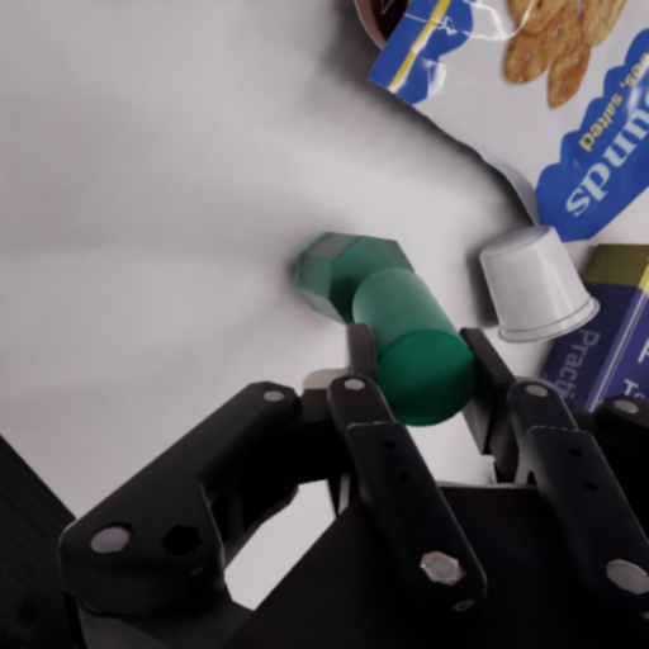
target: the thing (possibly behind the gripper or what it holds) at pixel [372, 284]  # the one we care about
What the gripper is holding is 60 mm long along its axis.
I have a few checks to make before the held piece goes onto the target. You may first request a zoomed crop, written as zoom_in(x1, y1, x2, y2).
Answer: zoom_in(270, 120, 630, 480)
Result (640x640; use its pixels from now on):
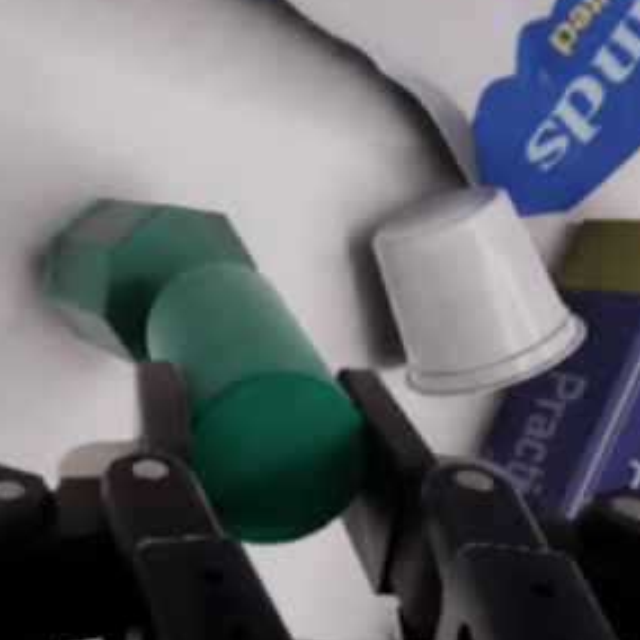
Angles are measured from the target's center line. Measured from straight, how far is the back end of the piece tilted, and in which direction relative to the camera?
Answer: 18.7°, toward the camera
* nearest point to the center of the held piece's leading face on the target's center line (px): (224, 303)
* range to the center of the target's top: 22.3 cm
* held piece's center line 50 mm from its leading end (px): (259, 424)
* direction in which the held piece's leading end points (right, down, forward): [-0.03, -0.34, 0.94]
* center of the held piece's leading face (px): (216, 329)
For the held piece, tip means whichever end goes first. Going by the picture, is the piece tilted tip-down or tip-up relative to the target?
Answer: tip-up
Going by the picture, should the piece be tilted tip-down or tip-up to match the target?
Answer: tip-down
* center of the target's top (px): (182, 292)
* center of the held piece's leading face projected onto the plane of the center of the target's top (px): (175, 316)
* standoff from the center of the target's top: 18.3 mm
